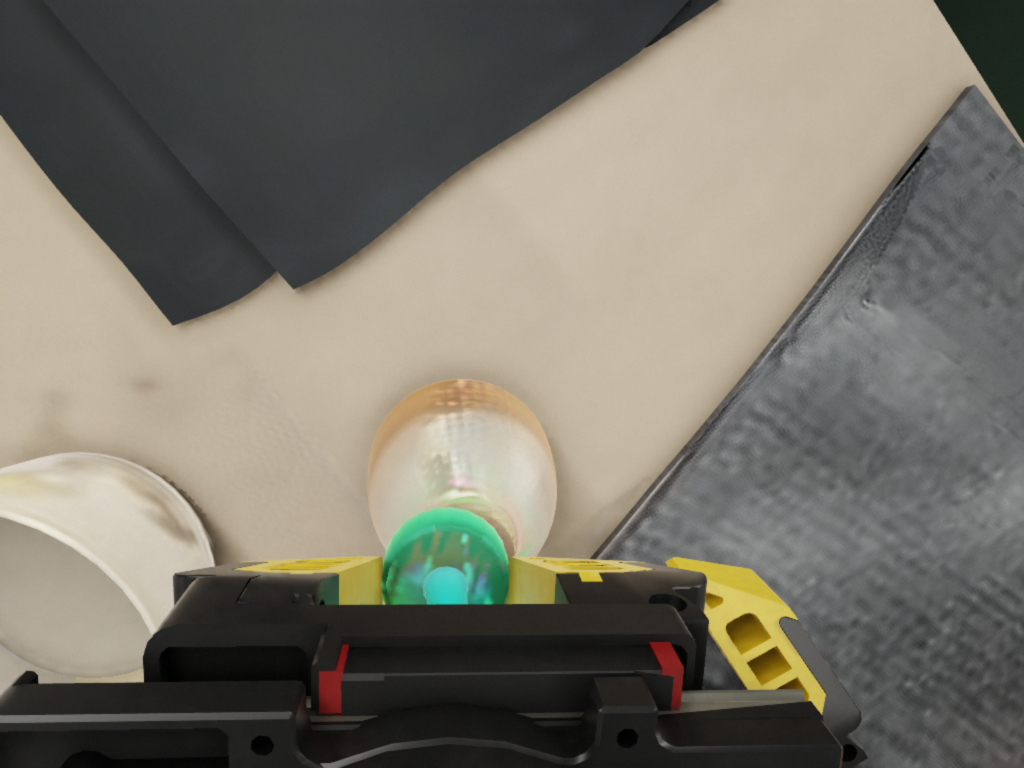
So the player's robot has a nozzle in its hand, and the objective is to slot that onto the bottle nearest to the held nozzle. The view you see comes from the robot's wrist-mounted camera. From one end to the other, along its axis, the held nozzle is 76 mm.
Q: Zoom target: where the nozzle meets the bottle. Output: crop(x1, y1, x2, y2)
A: crop(370, 430, 610, 670)
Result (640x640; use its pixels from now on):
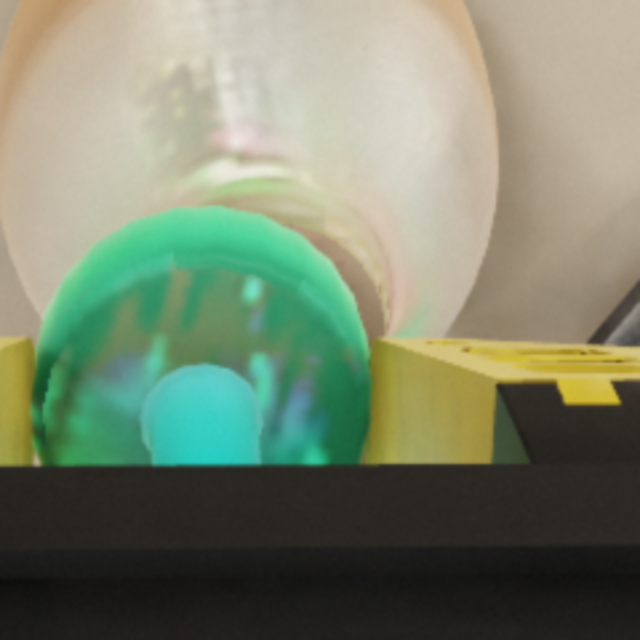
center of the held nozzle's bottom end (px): (202, 360)
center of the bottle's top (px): (268, 334)
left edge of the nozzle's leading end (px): (35, 377)
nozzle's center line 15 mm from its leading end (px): (202, 431)
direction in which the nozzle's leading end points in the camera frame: [-0.09, -0.19, 0.98]
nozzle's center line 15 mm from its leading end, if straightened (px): (205, 431)
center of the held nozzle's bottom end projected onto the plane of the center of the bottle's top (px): (199, 315)
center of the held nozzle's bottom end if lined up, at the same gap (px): (274, 380)

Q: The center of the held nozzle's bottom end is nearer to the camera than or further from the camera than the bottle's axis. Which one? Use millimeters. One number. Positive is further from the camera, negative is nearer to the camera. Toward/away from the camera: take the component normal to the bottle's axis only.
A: -2.9
